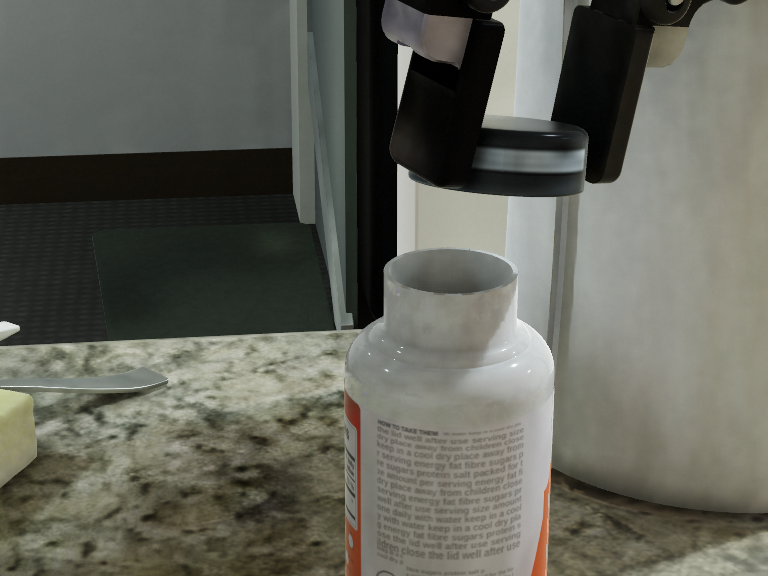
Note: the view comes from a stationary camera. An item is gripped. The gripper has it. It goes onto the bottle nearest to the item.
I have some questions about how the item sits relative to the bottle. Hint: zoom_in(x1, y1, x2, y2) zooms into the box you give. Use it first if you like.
zoom_in(370, 10, 700, 340)
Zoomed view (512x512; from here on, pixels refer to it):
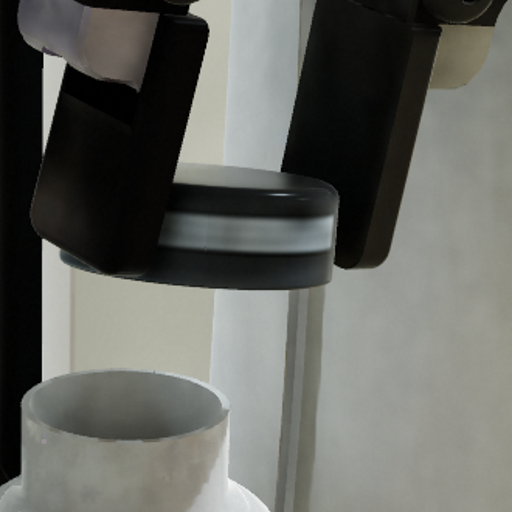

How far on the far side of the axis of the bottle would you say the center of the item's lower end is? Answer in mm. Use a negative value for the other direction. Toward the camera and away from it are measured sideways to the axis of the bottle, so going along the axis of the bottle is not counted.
-3.1

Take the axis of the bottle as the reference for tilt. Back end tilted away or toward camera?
away

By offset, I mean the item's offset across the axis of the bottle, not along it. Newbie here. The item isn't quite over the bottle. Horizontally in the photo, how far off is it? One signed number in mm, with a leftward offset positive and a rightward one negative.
-10.0 mm

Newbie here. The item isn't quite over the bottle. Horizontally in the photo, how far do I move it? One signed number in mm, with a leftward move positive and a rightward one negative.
+10.0 mm

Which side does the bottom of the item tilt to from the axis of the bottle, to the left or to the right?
left

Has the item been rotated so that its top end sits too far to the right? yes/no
yes
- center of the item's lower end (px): (195, 270)
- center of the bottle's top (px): (125, 404)
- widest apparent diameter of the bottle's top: 207 px
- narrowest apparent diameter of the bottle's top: 74 px
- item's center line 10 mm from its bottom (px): (200, 203)
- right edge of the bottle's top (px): (230, 406)
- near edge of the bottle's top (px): (123, 443)
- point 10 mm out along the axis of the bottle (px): (126, 342)
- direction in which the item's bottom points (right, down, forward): [-0.07, 0.98, 0.18]
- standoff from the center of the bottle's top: 22.6 mm
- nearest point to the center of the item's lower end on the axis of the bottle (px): (127, 262)
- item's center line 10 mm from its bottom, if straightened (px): (196, 205)
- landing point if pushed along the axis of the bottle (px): (191, 413)
